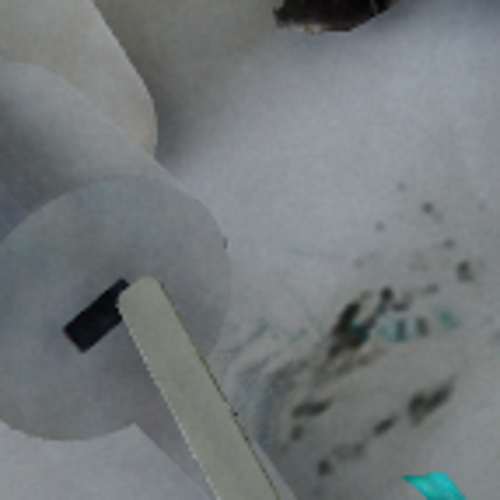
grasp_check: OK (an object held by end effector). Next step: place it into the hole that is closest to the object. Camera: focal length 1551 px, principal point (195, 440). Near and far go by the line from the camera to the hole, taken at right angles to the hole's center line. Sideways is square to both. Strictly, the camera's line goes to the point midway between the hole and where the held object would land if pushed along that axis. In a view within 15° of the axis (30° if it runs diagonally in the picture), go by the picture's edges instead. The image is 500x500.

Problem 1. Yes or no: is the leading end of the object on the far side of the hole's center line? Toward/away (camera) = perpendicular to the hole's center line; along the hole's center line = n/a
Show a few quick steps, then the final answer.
Leading end at (134, 285), hole at (102, 316)
Gap along the axis ≈ 2.7 mm
Pushed straight in, it lands at (124, 275)
Its miss has a component of 14.8 px towards the camera
Scale that way ≈ 6.51 px/mm
Offset = 14.8 / 6.51 = 2.3 mm
So: no

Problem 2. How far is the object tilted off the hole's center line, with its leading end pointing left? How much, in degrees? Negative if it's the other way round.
-11

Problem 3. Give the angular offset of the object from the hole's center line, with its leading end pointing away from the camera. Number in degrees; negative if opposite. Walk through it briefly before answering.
Leading end at (134, 285)
20 mm back along its center line: (200, 407)
If it were straight, that would be at (212, 368)
The difference has a component of 25.9 px away from the camera
At about 6.56 px/mm, that's 25.9 / 6.56 = 3.9 mm
Its rear end leans asin(3.9 / 20) = 11° that way, so its leading end points towards the camera
So: -11
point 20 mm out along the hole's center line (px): (175, 399)
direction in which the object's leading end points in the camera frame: [-0.39, -0.74, 0.55]
